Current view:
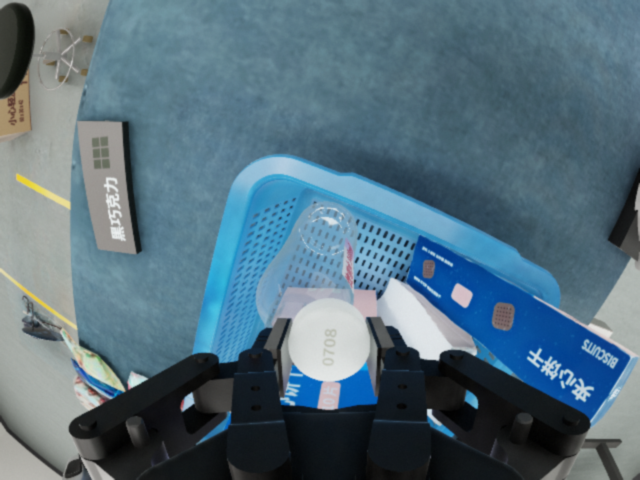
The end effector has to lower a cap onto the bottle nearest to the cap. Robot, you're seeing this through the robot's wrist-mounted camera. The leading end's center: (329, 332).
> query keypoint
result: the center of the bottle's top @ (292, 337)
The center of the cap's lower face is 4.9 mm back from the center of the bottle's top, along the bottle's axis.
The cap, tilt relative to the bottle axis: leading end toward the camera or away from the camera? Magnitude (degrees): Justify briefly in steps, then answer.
If it were straight, the cap would be seen about 38° from end-on
It's seen about 23° from end-on
Its tail end leans 38 - 23 = 15° toward the camera, so its leading end points away from the camera
So: 15° away

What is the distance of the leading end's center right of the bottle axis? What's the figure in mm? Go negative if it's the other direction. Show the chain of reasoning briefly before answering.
Leading end at (329, 332), bottle at (292, 337)
Gap along the axis ≈ 4.9 mm
Pushed straight on, it lands at (330, 326)
Its miss has a component of 34.1 px right
Scale that way ≈ 2.01 px/mm
Offset = 34.1 / 2.01 = 17.0 mm
So: +17.0

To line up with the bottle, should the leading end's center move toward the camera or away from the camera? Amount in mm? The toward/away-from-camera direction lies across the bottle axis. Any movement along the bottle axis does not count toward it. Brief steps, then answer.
Leading end at (329, 332), bottle at (292, 337)
Gap along the axis ≈ 4.9 mm
Pushed straight on, it lands at (330, 326)
Its miss has a component of 20.1 px toward the camera
Scale that way ≈ 1.56 px/mm
Offset = 20.1 / 1.56 = 12.9 mm
So: 12.9 mm away

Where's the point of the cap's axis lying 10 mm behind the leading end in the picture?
(329, 341)

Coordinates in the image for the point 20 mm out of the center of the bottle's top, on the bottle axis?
(283, 363)

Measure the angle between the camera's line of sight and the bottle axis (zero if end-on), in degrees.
40

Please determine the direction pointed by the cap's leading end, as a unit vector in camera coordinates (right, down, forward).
[0.02, -0.12, 0.99]

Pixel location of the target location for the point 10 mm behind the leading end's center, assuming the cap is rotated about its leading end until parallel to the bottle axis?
(326, 346)
